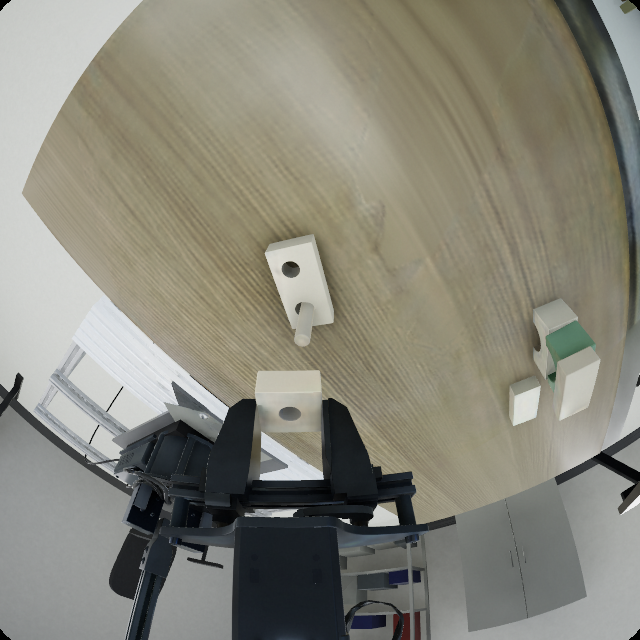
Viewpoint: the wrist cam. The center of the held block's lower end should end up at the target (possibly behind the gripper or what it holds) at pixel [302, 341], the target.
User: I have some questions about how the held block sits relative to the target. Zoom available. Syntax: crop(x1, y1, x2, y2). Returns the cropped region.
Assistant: crop(230, 320, 360, 450)
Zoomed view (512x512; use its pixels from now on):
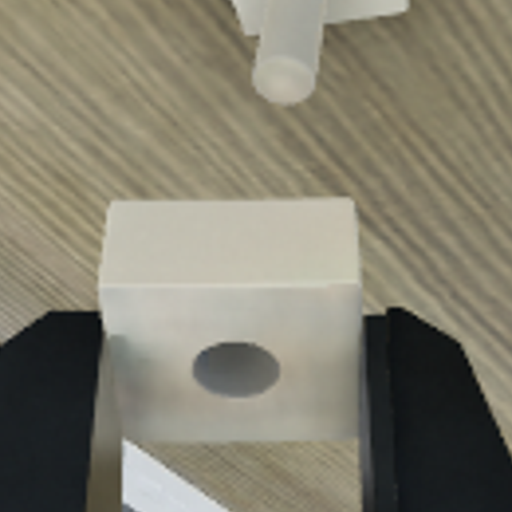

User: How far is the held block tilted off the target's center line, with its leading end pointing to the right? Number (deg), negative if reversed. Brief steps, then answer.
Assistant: Leading end at x=236, y=281
10 mm back along its center line: x=235, y=339
If it were straight, that would be at x=226, y=343
The difference has a component of 8.8 px to the right
At about 8.24 px/mm, that's 8.8 / 8.24 = 1.1 mm
Its tail end leans asin(1.1 / 10) = 6° that way, so its leading end points to the left
=> -6

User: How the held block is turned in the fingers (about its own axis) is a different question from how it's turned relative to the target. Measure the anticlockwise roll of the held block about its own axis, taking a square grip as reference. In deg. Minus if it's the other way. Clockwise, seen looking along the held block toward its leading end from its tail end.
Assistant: 0

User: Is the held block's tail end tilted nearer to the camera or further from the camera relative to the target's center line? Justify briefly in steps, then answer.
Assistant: If it were straight, the held block would be seen about 50° from end-on
It's seen about 45° from end-on
Its tail end leans 50 - 45 = 5° nearer to the camera, so its leading end points further from the camera
=> nearer

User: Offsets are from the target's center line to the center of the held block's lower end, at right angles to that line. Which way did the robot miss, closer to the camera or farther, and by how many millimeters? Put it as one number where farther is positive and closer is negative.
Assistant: +5.9 mm

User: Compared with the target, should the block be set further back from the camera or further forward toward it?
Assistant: Further forward

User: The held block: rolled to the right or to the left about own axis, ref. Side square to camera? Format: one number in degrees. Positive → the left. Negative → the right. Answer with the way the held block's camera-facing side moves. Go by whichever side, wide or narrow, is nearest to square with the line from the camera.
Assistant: +3

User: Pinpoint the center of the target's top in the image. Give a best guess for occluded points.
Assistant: x=284, y=83

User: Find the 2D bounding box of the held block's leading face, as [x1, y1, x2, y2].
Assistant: [106, 193, 357, 357]

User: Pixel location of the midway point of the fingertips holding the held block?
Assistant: x=237, y=361

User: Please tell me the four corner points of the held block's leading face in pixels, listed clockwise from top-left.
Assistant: x=106, y=197, x=357, y=193, x=353, y=353, x=130, y=357

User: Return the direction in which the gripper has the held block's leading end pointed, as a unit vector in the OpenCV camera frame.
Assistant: [-0.06, -0.53, 0.85]

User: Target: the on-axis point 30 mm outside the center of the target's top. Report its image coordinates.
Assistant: x=259, y=235

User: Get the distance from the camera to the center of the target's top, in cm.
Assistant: 17.5 cm

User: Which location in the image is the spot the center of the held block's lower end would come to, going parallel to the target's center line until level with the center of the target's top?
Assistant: x=265, y=111
